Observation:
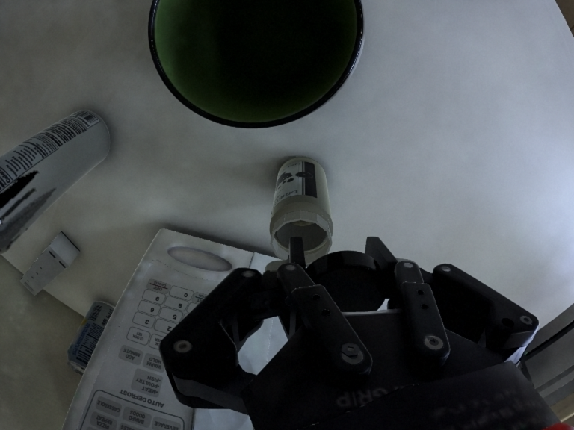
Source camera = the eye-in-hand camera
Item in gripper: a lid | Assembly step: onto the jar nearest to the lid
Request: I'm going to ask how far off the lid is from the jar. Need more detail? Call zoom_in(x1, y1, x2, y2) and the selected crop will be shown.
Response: zoom_in(210, 140, 450, 380)
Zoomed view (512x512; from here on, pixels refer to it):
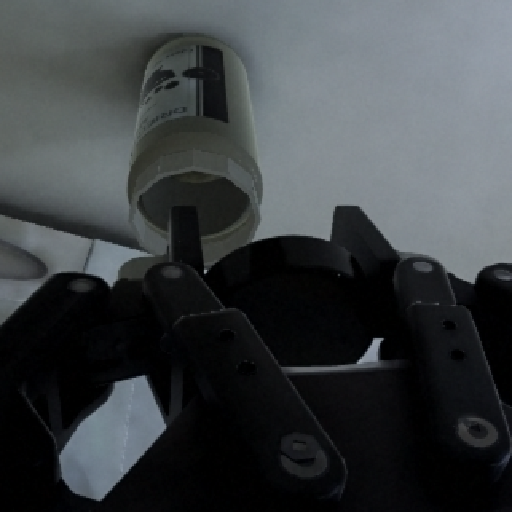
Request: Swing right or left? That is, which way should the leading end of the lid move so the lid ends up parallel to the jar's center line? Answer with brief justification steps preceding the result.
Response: Leading end at [280, 306]
10 mm back along its center line: [286, 335]
If it were straight, that would be at [283, 337]
The difference has a component of 2.7 px right
At about 4.22 px/mm, that's 2.7 / 4.22 = 0.6 mm
Its tail end leans asin(0.6 / 10) = 3° that way, so its leading end points left
Answer: right
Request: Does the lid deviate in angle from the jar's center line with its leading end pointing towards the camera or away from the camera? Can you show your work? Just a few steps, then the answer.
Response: Leading end at [280, 306]
10 mm back along its center line: [286, 335]
If it were straight, that would be at [283, 337]
The difference has a component of 2.0 px towards the camera
At about 2.62 px/mm, that's 2.0 / 2.62 = 0.8 mm
Its tail end leans asin(0.8 / 10) = 5° that way, so its leading end points away from the camera
Answer: away
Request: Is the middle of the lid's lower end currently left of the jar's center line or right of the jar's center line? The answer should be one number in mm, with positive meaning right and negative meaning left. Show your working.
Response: Leading end at [280, 306], jar at [194, 220]
Gap along the axis ≈ 35.5 mm
Pushed straight on, it lands at [268, 214]
Its miss has a component of 74.3 px right
Scale that way ≈ 3.43 px/mm
Offset = 74.3 / 3.43 = 21.7 mm
Answer: +21.7
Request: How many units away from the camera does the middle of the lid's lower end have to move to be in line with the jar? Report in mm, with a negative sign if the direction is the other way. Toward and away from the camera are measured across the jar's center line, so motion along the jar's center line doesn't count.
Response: +0.6
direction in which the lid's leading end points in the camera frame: [-0.01, -0.50, 0.87]
